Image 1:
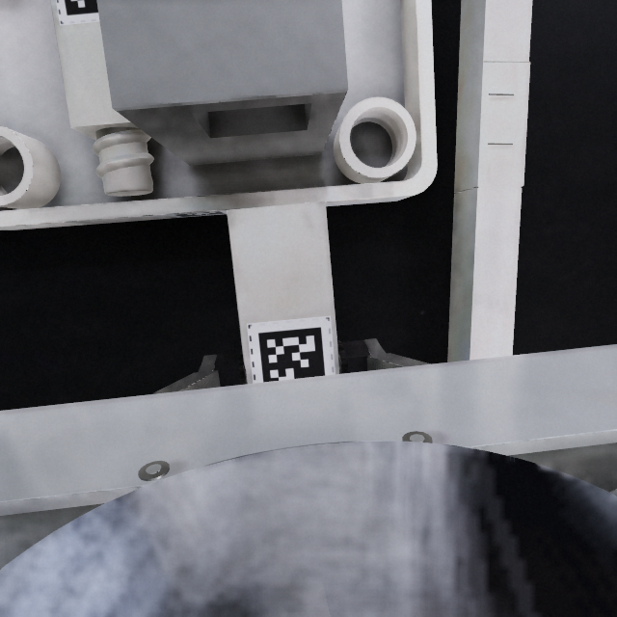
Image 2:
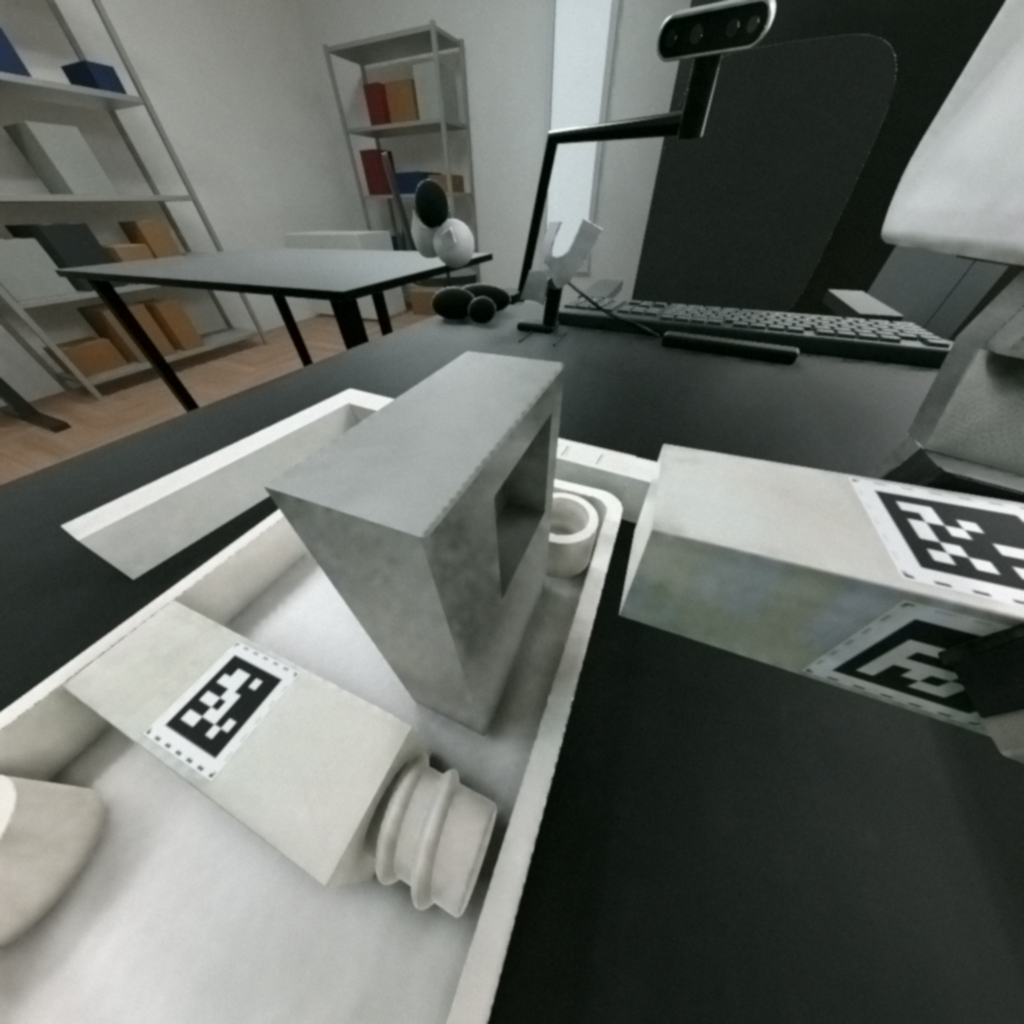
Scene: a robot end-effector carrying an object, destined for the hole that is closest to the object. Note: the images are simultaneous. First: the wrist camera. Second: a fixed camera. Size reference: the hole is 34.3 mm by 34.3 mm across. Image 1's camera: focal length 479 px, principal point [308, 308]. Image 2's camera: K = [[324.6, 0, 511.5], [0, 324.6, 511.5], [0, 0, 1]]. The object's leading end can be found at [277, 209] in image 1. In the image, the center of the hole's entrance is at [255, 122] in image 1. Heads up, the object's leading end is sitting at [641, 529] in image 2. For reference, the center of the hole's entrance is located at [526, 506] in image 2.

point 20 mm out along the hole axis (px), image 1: [262, 186]
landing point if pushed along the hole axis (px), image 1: [268, 122]
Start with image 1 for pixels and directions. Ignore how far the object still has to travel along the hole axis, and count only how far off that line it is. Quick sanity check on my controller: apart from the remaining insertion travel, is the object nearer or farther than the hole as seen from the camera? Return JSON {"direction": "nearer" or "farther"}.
{"direction": "farther"}
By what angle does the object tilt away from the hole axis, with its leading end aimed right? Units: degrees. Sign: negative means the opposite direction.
0
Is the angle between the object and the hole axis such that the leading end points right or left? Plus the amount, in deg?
0°
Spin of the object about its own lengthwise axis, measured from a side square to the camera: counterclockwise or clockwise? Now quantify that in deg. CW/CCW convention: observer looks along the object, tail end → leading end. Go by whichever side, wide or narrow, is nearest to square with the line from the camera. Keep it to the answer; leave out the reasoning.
counterclockwise, 1°
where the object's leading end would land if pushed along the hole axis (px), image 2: [532, 501]
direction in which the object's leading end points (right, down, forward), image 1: [-0.09, -0.99, -0.13]
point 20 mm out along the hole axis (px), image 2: [607, 527]
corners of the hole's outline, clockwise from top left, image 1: [191, 113], [311, 103], [307, 130], [210, 138]
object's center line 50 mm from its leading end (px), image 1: [291, 355]
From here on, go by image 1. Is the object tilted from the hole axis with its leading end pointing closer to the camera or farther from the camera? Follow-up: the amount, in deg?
farther, 1°
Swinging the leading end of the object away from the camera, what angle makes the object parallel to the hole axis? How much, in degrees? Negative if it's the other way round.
-1
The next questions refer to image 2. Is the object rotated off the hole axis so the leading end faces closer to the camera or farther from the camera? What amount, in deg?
farther, 1°
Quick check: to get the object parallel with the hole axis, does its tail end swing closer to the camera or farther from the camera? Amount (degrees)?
farther, 1°
